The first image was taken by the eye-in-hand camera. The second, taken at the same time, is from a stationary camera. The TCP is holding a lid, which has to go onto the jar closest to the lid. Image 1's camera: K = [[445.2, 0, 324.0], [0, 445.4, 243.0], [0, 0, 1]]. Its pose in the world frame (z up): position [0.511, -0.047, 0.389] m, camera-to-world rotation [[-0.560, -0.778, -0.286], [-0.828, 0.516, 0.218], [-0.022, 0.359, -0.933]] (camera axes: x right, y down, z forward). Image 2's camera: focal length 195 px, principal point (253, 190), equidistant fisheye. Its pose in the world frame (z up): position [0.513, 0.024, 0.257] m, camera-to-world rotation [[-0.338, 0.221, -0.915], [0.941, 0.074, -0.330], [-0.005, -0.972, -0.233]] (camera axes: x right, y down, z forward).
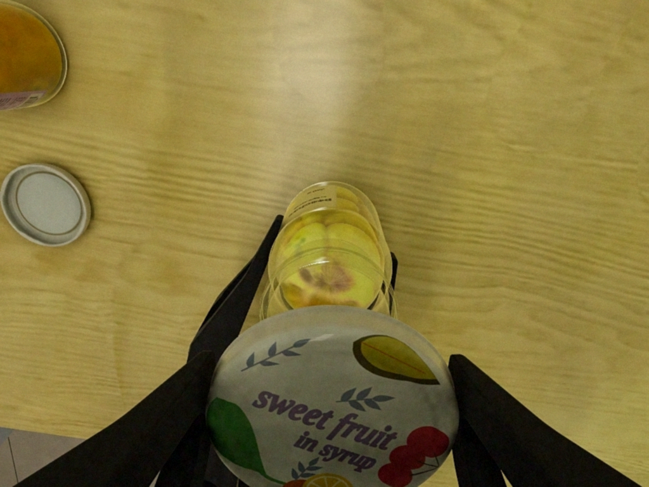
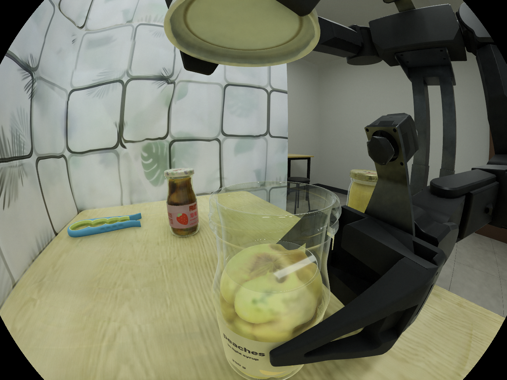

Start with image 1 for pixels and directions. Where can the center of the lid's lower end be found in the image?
(331, 404)
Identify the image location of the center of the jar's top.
(328, 323)
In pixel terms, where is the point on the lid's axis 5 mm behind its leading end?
(331, 420)
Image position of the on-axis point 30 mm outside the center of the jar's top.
(326, 371)
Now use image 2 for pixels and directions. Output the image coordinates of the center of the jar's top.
(274, 192)
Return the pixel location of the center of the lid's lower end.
(240, 37)
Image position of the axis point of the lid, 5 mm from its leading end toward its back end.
(241, 27)
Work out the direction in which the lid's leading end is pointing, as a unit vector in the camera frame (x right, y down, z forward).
[-0.07, 0.98, 0.18]
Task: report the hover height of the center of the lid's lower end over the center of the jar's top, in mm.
63.2 mm
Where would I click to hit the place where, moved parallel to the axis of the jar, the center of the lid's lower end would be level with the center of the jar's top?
(241, 197)
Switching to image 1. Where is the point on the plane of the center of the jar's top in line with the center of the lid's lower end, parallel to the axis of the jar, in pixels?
(332, 288)
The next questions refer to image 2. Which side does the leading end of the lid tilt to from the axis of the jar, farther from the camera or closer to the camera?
closer
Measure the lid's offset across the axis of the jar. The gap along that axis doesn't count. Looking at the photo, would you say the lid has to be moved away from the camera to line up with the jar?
Yes
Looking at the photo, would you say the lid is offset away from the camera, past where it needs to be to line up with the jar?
No
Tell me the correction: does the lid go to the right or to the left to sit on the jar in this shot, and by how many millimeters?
To the right, 13.1 millimeters
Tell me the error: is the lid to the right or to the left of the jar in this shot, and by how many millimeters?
To the left, 13.1 millimeters
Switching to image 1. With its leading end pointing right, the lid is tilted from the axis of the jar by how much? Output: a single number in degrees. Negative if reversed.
0
